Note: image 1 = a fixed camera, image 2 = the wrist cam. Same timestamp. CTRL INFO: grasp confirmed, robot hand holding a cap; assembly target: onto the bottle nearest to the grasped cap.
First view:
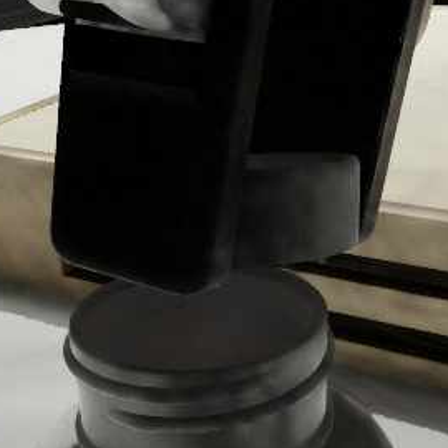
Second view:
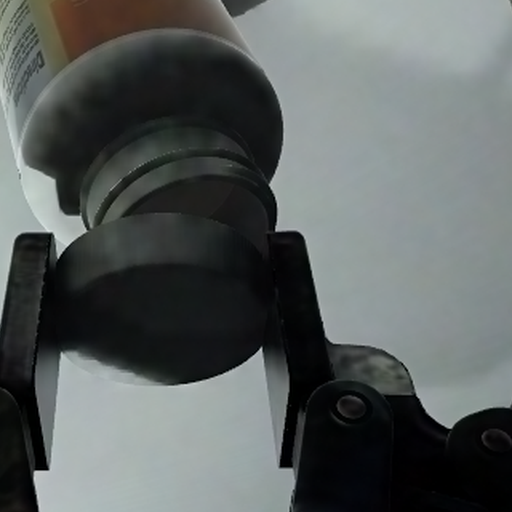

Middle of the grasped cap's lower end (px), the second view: (159, 283)
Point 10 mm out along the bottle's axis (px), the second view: (205, 282)
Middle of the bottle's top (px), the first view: (196, 310)
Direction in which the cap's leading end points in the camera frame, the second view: [-0.02, -0.80, 0.60]

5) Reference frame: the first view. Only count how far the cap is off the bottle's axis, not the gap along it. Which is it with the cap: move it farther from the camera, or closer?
Move it closer to the camera, 8 mm.
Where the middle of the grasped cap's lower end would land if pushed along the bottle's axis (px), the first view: (209, 285)
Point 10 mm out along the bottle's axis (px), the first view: (191, 239)
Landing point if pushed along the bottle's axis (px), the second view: (152, 262)
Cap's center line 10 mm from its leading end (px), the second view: (161, 327)
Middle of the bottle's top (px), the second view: (190, 246)

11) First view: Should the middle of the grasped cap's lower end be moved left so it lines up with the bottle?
Yes

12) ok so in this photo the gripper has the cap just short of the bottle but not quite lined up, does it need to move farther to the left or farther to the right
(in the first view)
farther to the left

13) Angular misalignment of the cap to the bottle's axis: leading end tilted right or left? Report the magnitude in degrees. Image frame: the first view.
Left, 1°
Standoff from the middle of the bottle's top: 6 mm
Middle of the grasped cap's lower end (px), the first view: (207, 247)

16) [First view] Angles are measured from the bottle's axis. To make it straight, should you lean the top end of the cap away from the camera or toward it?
toward

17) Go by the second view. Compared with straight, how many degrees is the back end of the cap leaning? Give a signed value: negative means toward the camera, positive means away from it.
+3°

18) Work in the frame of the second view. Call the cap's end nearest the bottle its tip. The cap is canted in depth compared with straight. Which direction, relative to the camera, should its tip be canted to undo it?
Away from the camera
